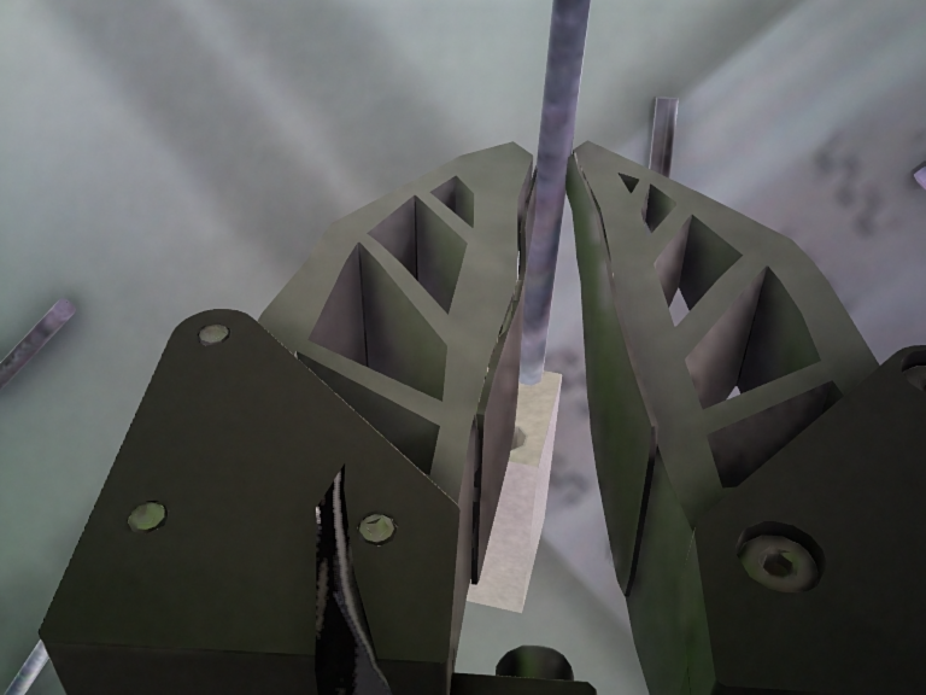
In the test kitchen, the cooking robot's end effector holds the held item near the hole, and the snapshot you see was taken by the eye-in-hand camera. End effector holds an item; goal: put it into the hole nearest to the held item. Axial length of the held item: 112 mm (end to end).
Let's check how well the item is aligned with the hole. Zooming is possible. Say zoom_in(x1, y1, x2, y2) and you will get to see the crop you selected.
zoom_in(350, 190, 720, 560)
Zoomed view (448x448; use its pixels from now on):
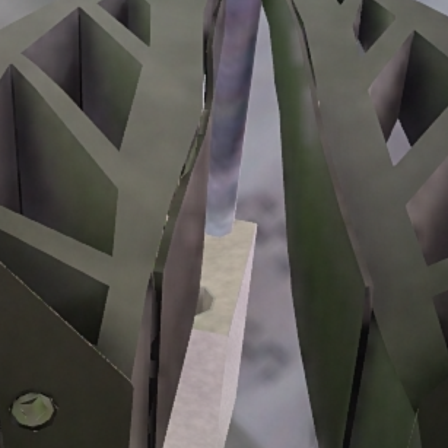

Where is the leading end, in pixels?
x=216, y=224

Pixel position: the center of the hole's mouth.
x=192, y=299

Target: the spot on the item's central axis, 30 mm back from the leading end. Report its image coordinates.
x=236, y=54

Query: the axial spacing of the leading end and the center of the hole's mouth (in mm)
18 mm

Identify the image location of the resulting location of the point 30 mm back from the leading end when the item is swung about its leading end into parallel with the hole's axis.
x=233, y=43

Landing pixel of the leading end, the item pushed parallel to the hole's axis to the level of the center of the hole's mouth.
x=208, y=314

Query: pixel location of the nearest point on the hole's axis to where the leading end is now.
x=199, y=210

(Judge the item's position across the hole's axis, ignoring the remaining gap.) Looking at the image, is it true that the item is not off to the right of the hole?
No

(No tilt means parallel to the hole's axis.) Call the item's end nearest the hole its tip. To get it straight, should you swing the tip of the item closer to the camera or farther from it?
closer

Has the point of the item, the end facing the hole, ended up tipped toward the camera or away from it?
Away from it

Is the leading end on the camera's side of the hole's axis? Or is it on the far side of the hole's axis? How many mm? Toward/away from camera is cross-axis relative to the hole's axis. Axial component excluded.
Camera's side, 3 mm

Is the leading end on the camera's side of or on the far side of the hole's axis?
Camera's side
